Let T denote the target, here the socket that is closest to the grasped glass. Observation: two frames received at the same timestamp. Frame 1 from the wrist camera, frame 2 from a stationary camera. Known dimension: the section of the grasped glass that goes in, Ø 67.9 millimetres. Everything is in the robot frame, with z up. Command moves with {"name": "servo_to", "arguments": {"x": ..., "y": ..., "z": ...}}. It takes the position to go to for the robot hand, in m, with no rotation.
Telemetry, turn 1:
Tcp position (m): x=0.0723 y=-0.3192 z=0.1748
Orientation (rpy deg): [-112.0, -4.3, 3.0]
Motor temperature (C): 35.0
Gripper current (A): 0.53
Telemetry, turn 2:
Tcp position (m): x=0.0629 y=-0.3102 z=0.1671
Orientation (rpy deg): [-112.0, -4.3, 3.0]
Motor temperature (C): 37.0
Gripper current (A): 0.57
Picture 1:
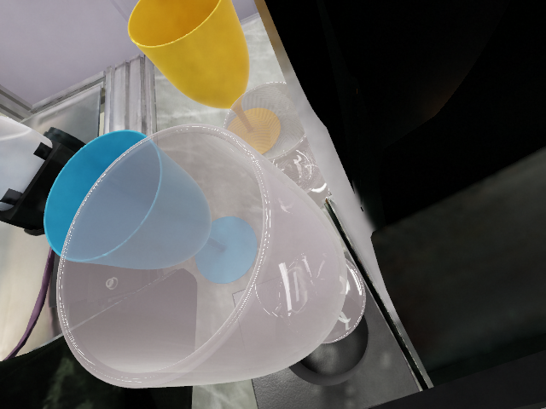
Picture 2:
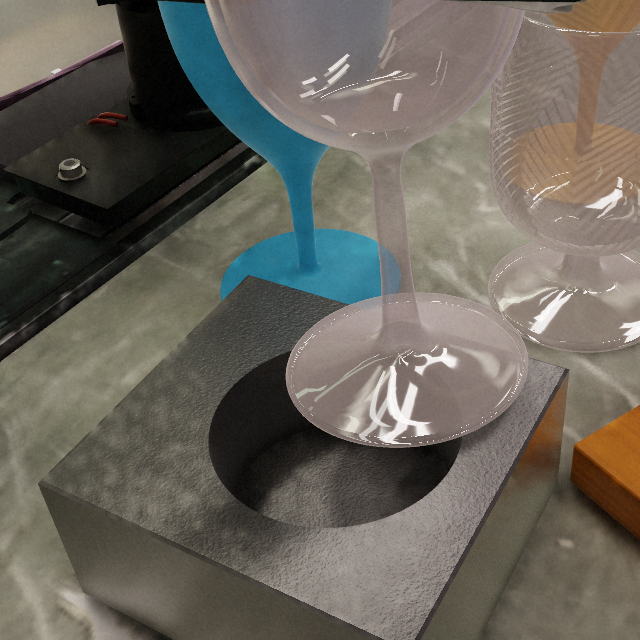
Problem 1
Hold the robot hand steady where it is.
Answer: {"name": "servo_to", "arguments": {"x": 0.0629, "y": -0.3102, "z": 0.1671}}
